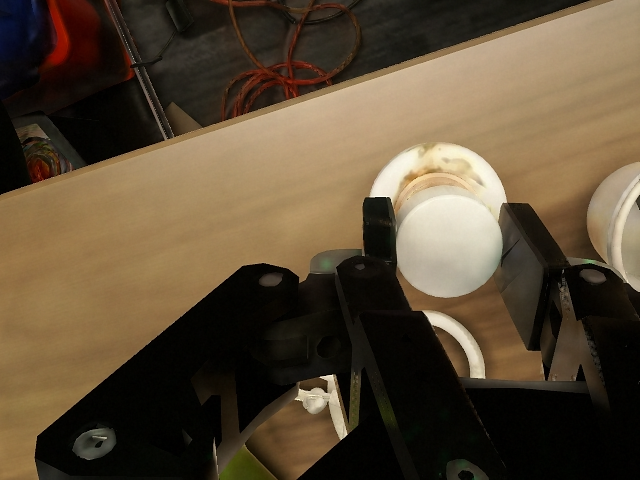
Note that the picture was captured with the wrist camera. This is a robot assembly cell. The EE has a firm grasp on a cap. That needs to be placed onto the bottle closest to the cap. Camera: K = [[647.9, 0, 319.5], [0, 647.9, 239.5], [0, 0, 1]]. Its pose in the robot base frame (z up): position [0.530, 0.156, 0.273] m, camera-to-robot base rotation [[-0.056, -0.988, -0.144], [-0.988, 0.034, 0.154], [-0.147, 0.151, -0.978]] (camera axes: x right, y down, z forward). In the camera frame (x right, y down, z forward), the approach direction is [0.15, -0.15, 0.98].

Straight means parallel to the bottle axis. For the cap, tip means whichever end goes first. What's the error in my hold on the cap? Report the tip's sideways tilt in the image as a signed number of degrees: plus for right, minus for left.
-5.9°
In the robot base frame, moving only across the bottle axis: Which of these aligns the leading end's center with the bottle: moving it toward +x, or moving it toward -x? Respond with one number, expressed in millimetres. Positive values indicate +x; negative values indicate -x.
3.0
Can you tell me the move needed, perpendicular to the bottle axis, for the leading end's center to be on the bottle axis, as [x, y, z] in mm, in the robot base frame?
[3.0, 0.3, 0.0]
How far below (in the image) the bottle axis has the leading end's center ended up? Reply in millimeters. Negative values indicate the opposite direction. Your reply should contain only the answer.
3.0
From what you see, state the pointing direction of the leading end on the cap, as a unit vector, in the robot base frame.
[0.12, 0.10, -0.99]
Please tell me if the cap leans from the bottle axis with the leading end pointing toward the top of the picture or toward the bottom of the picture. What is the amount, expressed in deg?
6.3° up
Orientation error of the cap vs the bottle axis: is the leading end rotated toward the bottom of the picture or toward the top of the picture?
up
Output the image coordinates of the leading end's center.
(442, 236)
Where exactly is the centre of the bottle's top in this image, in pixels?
(439, 220)
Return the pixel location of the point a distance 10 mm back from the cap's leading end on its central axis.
(448, 246)
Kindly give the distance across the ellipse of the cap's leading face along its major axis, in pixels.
106
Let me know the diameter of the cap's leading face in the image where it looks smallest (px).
99
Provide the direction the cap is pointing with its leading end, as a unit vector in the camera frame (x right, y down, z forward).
[0.04, -0.26, 0.96]
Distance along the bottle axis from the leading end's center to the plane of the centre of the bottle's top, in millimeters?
Hard to tell when looking along the axis: probably 0 to 13 mm. A side view would help.
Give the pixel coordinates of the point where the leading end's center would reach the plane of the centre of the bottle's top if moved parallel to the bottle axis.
(441, 231)
